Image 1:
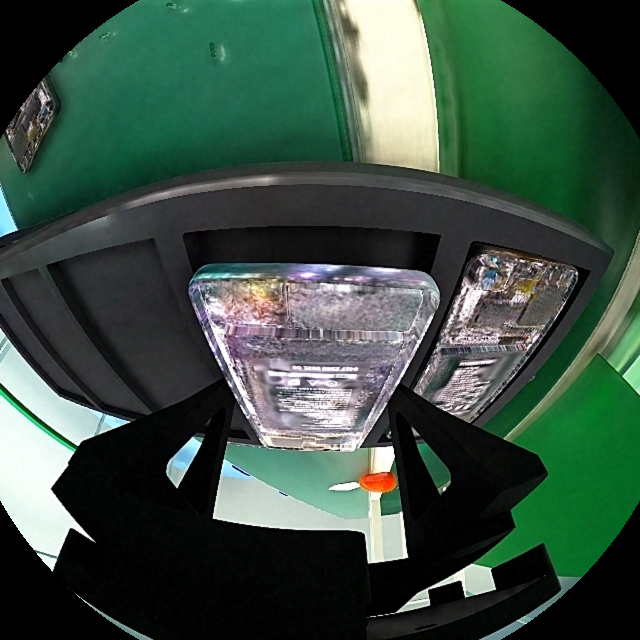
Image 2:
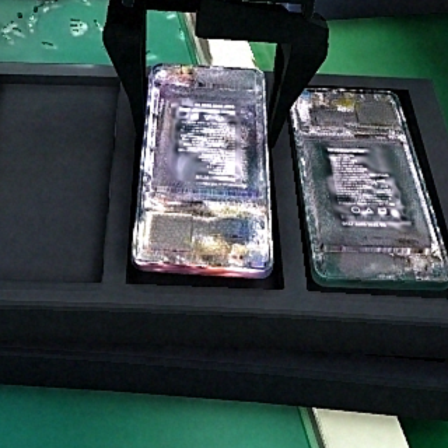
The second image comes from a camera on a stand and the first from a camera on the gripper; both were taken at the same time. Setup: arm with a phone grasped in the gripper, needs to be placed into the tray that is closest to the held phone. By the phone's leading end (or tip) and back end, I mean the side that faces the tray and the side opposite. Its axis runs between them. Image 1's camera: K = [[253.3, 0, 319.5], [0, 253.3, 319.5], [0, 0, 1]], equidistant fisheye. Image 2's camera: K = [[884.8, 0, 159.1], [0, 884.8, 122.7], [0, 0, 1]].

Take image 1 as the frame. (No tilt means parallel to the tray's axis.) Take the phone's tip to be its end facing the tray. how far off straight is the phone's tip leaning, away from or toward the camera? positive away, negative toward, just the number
-3.5°
